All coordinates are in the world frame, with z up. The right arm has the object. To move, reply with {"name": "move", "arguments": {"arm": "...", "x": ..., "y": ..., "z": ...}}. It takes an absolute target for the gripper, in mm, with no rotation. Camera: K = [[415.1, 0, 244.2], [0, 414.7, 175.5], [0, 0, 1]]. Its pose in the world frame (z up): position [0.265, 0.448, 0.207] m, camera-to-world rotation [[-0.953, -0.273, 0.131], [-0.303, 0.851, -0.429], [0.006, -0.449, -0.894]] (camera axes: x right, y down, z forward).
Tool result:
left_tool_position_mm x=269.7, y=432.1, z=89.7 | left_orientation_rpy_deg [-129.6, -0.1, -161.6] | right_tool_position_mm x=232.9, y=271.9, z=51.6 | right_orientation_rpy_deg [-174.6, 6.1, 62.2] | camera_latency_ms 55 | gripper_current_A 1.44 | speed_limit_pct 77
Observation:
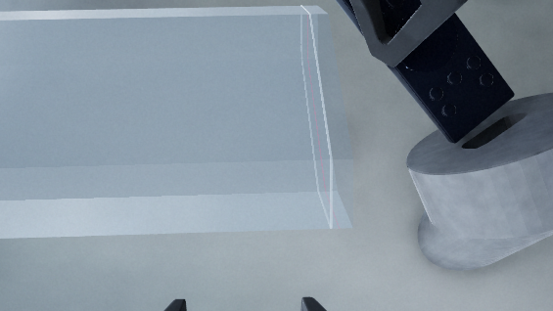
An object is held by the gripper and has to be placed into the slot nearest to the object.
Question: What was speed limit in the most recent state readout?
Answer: 77%
